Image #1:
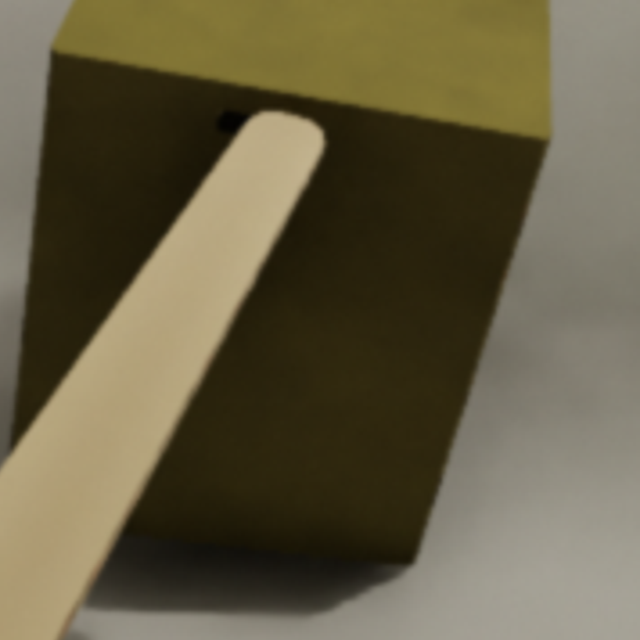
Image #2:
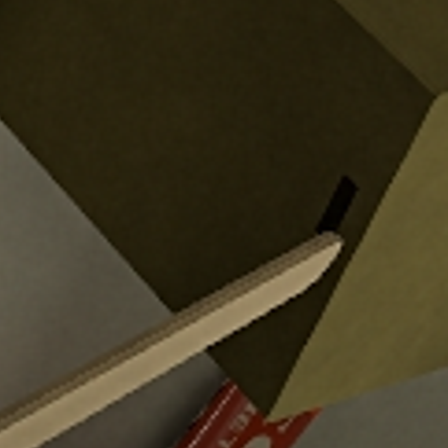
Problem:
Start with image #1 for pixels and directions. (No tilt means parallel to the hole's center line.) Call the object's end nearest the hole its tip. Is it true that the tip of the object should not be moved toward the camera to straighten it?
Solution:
No
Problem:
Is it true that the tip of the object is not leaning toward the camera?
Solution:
Yes
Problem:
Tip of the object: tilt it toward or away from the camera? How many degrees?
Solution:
Toward, 16°
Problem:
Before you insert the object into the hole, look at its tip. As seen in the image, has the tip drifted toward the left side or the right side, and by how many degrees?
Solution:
The right side, 8 degrees
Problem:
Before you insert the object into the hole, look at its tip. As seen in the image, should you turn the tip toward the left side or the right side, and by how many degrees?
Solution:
The left side, 8 degrees
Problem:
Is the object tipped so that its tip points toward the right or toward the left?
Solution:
Its tip points toward the right.
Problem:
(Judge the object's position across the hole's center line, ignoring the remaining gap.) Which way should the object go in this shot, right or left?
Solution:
It should go left.
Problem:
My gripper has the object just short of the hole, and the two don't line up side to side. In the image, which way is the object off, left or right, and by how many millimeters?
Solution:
Right, 2.3 mm
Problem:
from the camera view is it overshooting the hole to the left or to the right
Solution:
to the right
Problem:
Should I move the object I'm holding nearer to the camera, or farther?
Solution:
I should move it farther.
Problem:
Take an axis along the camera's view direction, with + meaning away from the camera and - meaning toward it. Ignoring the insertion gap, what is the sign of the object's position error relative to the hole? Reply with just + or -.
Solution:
-
